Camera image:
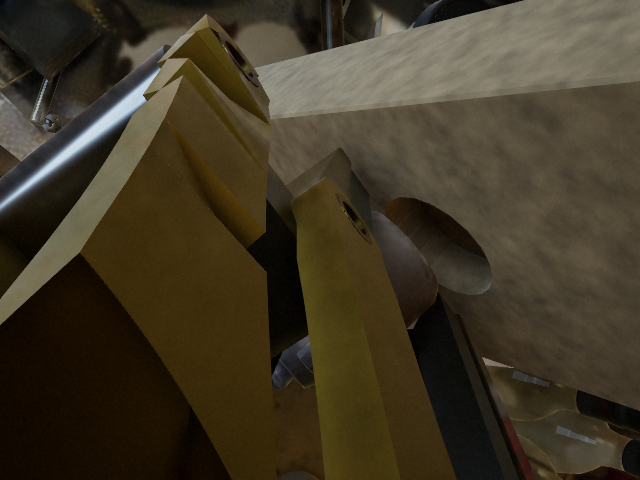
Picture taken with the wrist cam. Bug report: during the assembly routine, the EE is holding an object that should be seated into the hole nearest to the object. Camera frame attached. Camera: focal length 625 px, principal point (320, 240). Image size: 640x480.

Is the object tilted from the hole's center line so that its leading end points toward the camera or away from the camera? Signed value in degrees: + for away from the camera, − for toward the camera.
-9.6

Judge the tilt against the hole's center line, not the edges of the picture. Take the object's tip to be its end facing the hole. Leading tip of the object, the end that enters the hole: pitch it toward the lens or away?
Away

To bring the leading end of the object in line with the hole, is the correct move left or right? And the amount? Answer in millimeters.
6.4 mm right

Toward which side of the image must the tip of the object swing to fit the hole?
Left

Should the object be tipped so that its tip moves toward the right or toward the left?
Its tip should move toward the left.
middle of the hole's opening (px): (435, 247)
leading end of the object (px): (395, 248)
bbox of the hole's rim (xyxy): [384, 197, 492, 294]
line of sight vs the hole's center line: 62.3 deg
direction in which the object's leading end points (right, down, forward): [0.74, -0.65, 0.19]
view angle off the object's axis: 74.6 deg
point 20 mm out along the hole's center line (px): (380, 309)

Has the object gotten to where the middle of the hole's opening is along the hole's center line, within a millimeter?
no
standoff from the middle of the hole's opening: 7.2 mm
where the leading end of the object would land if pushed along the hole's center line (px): (415, 227)
